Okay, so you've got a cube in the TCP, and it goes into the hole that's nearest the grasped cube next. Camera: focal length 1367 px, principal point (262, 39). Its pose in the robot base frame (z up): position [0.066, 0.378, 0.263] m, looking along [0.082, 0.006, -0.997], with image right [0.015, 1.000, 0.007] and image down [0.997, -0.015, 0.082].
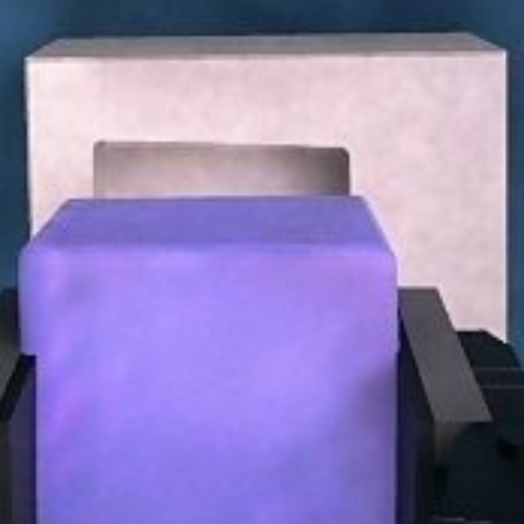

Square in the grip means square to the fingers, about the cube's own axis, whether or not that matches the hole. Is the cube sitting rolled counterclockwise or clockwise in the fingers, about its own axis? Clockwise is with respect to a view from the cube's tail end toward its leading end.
Counterclockwise
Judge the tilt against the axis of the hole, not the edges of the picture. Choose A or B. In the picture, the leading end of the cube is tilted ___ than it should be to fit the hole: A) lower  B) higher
A
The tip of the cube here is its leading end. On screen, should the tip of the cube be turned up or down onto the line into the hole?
up
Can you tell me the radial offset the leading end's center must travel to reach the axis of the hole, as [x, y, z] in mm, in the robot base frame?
[5.5, -1.2, 0.0]
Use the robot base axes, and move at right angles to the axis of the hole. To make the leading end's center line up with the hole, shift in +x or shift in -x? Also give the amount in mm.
+x, 5.5 mm
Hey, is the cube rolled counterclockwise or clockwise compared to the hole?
Counterclockwise
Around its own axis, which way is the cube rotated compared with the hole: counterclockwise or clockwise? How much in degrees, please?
Counterclockwise, 2°
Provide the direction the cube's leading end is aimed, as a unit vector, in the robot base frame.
[0.03, -0.01, -1.00]
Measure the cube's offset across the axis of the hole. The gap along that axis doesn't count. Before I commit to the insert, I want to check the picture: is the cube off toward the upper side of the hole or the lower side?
It's off toward the upper side in the picture.
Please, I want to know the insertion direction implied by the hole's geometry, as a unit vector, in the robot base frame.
[0.00, 0.00, -1.00]
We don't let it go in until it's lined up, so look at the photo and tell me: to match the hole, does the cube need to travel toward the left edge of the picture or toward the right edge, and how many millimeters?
Toward the left edge, 1.1 mm
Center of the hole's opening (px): (222, 264)
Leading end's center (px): (220, 336)
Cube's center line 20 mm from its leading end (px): (217, 385)
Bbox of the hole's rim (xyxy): [88, 137, 354, 391]
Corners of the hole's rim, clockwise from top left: (88, 141), (352, 137), (354, 386), (94, 391)
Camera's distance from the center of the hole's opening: 22.9 cm
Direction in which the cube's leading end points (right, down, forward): [-0.01, -0.05, 1.00]
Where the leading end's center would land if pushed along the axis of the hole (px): (228, 231)
